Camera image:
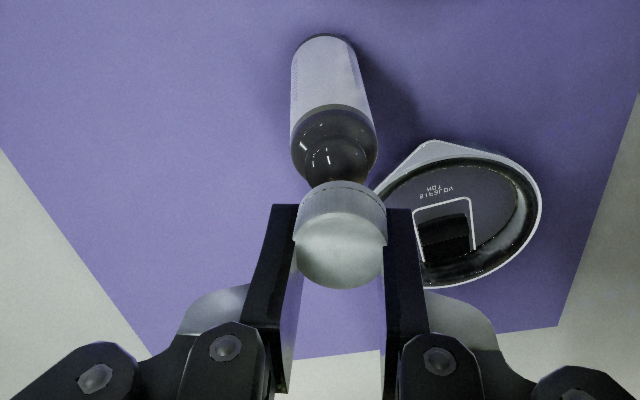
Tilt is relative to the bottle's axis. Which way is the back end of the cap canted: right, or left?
It's canted left.

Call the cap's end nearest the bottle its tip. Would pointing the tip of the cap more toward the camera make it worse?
No

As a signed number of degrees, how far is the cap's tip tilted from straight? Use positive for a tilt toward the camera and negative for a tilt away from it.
-10°

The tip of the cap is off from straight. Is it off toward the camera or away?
away

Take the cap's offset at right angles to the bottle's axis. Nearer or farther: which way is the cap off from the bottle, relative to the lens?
Farther

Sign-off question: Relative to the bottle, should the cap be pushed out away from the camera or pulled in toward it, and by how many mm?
In toward the camera, 4.5 mm

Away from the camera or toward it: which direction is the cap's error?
Away from the camera.
